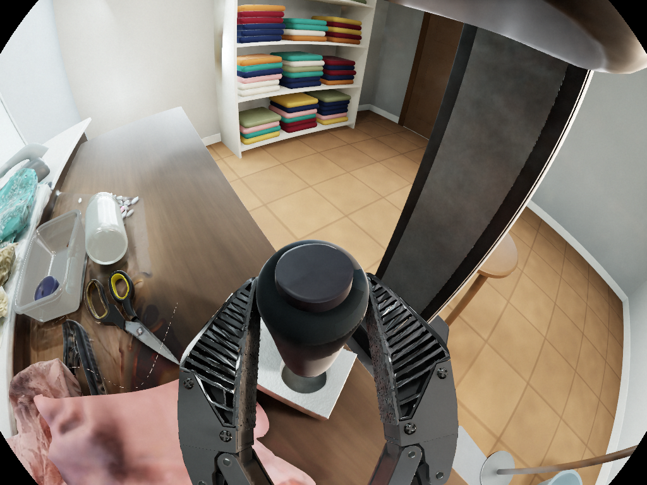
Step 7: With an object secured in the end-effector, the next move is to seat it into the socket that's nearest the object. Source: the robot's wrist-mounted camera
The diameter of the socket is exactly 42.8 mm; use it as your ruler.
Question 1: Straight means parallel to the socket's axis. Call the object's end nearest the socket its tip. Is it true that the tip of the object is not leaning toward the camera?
Yes

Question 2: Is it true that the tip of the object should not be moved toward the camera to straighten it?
No

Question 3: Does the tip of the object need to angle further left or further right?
Further left

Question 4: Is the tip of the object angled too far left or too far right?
Too far right

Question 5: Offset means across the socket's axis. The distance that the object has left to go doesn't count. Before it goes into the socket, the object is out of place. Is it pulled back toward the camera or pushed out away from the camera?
Pushed out
